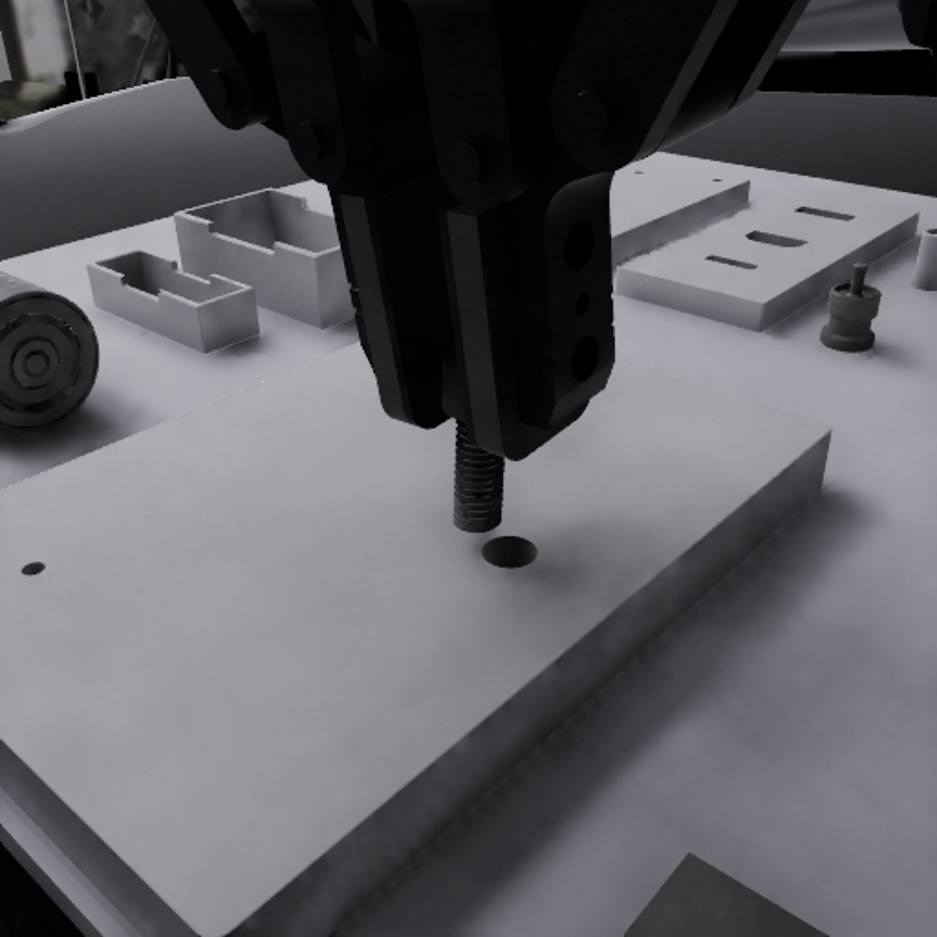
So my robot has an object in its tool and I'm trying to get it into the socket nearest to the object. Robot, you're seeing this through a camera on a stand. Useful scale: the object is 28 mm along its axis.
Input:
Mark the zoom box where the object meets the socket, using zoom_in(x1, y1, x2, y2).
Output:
zoom_in(360, 410, 570, 620)
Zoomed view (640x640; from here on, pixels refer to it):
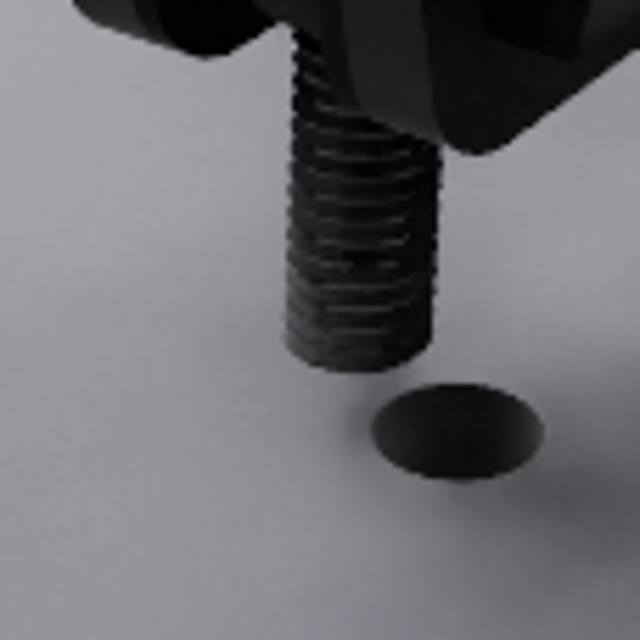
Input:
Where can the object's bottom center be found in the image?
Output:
(357, 340)
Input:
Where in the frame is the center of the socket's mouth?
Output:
(458, 429)
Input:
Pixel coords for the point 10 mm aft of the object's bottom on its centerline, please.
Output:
(365, 172)
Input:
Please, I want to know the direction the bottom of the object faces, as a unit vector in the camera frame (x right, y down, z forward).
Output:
[-0.04, 0.90, 0.44]
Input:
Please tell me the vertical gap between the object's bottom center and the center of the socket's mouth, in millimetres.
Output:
4 mm
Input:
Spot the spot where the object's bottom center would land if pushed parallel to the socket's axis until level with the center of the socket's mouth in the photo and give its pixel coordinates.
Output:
(358, 402)
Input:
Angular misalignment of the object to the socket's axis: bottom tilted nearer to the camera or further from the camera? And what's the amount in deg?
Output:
Nearer, 3.9 deg
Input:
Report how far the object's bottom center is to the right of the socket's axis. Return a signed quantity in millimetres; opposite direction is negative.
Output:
-5
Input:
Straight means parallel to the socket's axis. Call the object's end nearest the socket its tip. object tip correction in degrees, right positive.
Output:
2.7
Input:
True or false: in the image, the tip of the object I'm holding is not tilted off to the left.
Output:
False
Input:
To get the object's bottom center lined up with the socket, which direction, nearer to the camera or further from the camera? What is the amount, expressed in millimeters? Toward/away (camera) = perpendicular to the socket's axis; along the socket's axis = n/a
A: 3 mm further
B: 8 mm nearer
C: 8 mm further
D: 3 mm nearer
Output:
D
